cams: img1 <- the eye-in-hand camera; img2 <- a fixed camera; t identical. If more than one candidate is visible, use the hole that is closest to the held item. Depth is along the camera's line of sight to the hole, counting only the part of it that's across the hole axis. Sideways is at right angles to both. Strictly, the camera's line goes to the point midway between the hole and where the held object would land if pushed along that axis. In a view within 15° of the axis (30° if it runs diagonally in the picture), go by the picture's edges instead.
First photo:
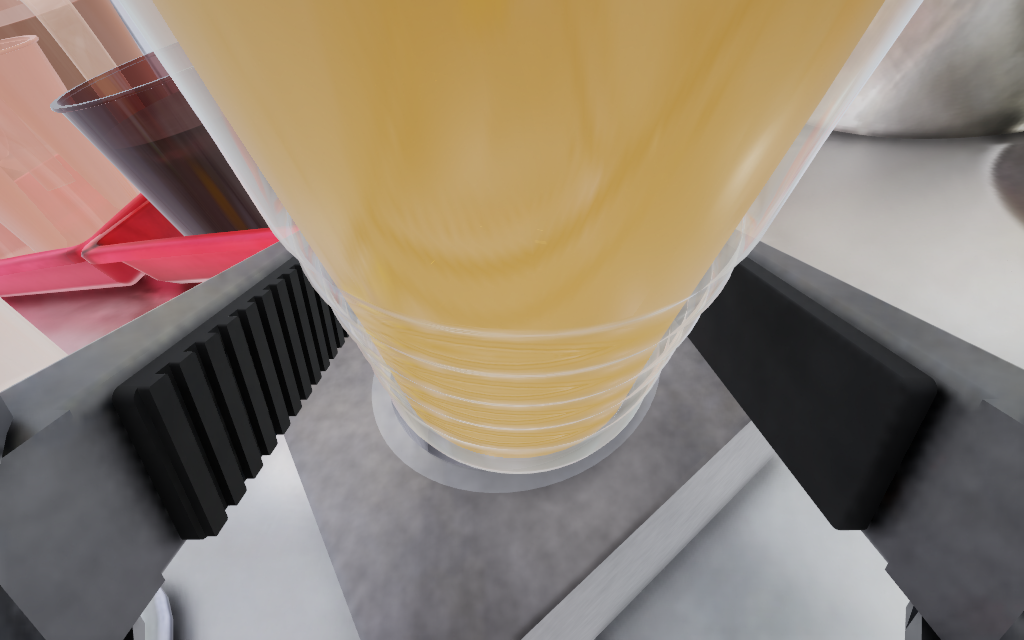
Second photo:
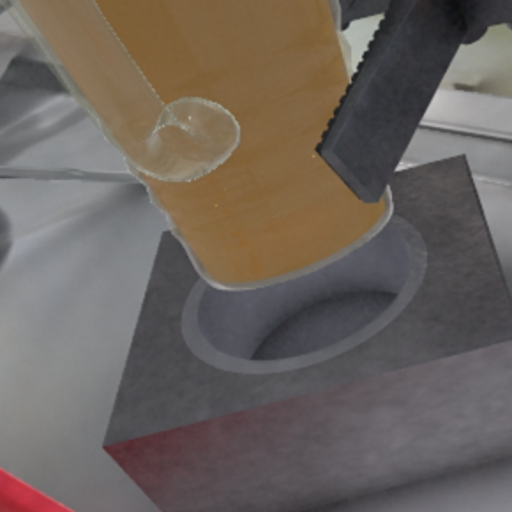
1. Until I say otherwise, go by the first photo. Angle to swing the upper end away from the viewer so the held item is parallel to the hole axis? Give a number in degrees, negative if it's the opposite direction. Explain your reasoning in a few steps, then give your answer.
If it were straight, the held item would be seen about 43° from end-on
It's seen about 34° from end-on
Its upper end leans 43 - 34 = 9° toward the viewer, so its leading end points away from the viewer
Final answer: 9
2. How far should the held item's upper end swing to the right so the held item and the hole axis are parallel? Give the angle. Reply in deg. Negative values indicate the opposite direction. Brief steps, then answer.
Leading end at (516, 352)
50 mm back along its center line: (517, 185)
If it were straight, that would be at (469, 170)
The difference has a component of 41.2 px to the right
At about 5.74 px/mm, that's 41.2 / 5.74 = 7.2 mm
Its upper end leans asin(7.2 / 50) = 8° that way, so its leading end points to the left
Final answer: -8
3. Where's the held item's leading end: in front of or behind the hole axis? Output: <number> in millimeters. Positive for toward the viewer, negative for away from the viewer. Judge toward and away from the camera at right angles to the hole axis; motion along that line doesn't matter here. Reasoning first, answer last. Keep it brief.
The first photo: leading end at (516, 352), hole at (510, 353)
The second photo: leading end at (301, 242), hole at (304, 280)
Let g be the gap along the axis, d the offset away from the first photo's camera, and s the offset to the right in the first photo
s ≈ 1.7 mm
In the first photo it looks -0.3 mm out along the axis: 0.68 g + 0.73 d - 0.01 s = -0.3
In the second photo it looks 11.6 mm out along the axis: 0.83 g - 0.42 d + 0.36 s = 11.6
Solving: g = 8.9 mm, d = -8.6 mm
Final answer: 8.6
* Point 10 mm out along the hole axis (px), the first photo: (503, 328)
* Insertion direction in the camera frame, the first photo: [0.18, 0.71, 0.68]
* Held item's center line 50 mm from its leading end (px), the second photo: (229, 86)
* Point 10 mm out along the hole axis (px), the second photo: (292, 256)
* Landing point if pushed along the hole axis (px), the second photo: (311, 263)
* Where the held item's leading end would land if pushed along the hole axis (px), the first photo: (522, 374)
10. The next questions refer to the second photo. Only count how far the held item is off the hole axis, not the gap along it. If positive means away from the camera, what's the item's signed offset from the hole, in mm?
+7.7 mm
